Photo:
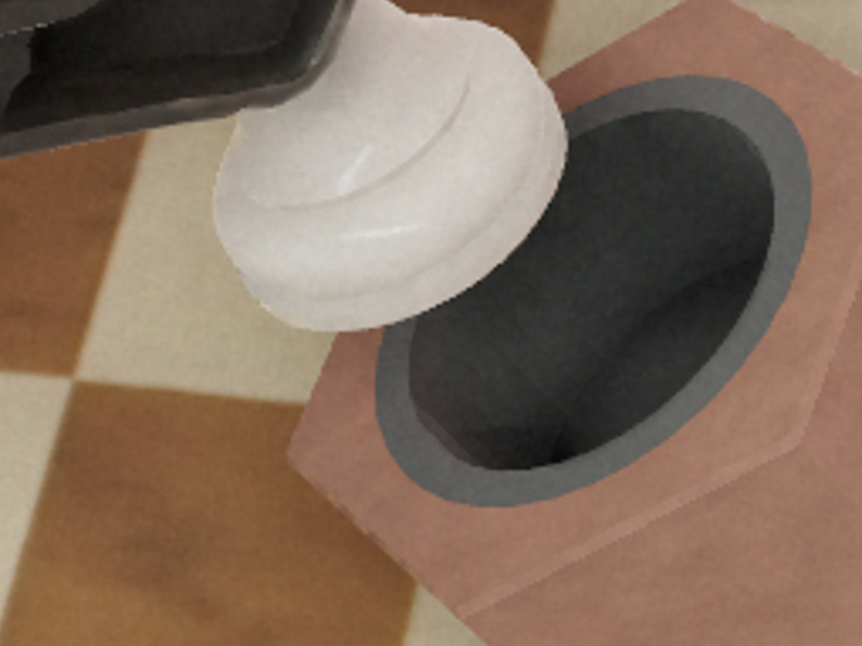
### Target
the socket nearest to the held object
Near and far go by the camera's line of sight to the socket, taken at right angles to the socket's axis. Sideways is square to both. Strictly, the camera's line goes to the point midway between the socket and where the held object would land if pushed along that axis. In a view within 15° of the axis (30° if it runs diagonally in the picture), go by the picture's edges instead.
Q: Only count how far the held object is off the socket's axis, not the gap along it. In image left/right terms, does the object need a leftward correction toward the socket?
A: No
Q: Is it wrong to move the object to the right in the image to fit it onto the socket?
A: No
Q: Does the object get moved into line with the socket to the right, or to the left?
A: right
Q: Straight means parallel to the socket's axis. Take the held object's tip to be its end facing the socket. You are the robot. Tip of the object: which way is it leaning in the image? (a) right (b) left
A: b
